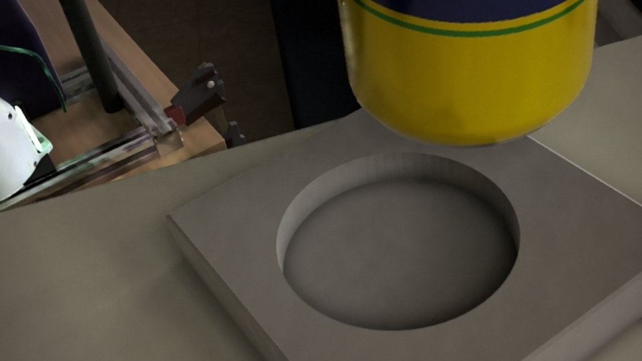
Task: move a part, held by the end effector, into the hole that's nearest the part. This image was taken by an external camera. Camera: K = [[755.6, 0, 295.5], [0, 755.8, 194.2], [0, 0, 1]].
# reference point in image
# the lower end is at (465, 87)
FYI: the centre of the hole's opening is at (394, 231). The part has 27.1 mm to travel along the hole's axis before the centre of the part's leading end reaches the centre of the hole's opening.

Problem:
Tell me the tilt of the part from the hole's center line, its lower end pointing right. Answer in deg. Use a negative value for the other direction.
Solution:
1
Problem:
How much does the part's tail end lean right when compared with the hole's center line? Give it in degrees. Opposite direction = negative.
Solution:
-1
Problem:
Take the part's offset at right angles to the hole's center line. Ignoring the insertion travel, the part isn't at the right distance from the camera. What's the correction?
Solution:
Bring it closer to the camera.
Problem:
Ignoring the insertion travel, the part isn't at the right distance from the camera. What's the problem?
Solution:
It's too far from the camera.
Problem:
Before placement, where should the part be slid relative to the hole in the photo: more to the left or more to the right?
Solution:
It should be slid more to the left.
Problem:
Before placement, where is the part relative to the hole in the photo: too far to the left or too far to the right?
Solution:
It's too far to the right.
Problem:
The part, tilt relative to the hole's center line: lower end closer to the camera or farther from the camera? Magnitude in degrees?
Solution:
1° closer
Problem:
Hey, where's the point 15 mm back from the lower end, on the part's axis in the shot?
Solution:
(464, 36)
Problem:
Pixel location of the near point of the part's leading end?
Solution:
(472, 151)
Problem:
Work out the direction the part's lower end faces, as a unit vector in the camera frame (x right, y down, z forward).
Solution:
[0.16, 0.73, 0.66]
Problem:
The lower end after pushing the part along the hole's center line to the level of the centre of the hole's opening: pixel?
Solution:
(466, 166)
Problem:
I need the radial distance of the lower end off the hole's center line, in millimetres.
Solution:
31.2
